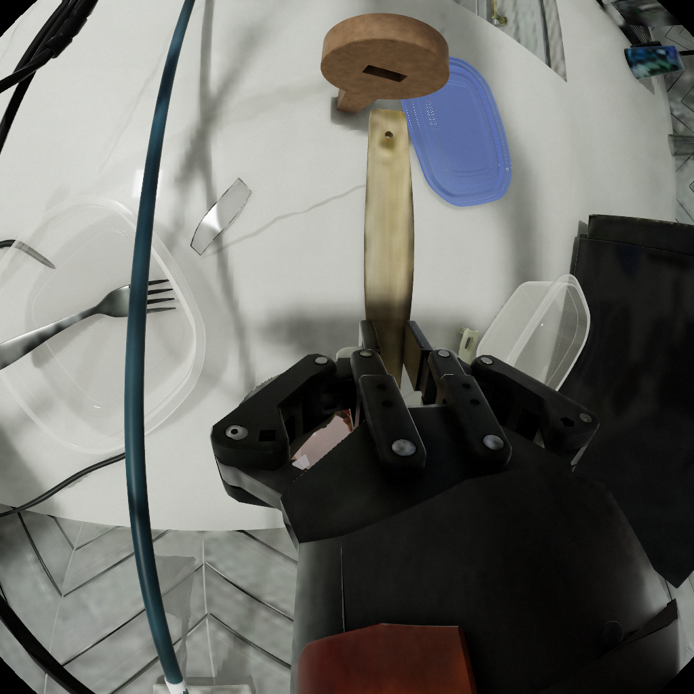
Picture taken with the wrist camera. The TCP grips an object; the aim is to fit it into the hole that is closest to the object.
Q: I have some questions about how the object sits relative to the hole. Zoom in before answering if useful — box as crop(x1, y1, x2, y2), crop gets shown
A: crop(240, 10, 460, 230)
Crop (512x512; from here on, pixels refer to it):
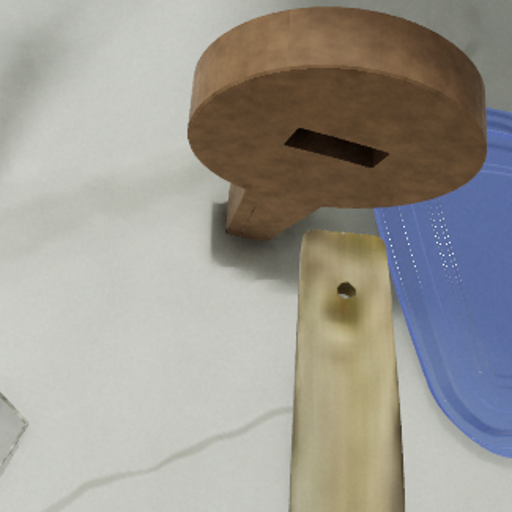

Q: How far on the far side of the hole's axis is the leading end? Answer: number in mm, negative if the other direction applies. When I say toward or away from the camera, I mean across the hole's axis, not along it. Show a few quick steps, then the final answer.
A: Leading end at (343, 237), hole at (337, 148)
Gap along the axis ≈ 30.2 mm
Pushed straight in, it lands at (347, 146)
Its miss has a component of 2.9 px nearer to the camera
Scale that way ≈ 1.75 px/mm
Offset = 2.9 / 1.75 = 1.7 mm
Answer: -1.7

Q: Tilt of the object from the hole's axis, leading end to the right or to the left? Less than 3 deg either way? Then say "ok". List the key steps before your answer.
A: Leading end at (343, 237)
50 mm back along its center line: (339, 401)
If it were straight, that would be at (334, 412)
The difference has a component of 4.3 px to the right
At about 4.09 px/mm, that's 4.3 / 4.09 = 1.1 mm
Its tail end leans asin(1.1 / 50) = 1° that way, so its leading end points to the left
Answer: ok

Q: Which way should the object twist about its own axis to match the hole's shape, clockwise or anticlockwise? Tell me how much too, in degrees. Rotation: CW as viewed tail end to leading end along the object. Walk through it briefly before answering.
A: Across its leading end, its midline runs from (305, 232) to (381, 242)
Matched to the hole, that would run from (308, 227) to (377, 247)
So it's rolled about 17° anticlockwise
Answer: 17 deg clockwise

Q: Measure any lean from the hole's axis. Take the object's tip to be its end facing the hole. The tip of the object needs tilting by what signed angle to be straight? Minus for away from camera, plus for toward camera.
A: +11°

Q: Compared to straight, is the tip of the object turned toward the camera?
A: No

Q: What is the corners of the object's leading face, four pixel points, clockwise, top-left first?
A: (306, 226), (384, 236), (379, 248), (303, 239)

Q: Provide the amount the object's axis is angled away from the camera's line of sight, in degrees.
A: 54

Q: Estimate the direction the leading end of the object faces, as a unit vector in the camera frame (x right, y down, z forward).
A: [0.06, -0.99, -0.11]
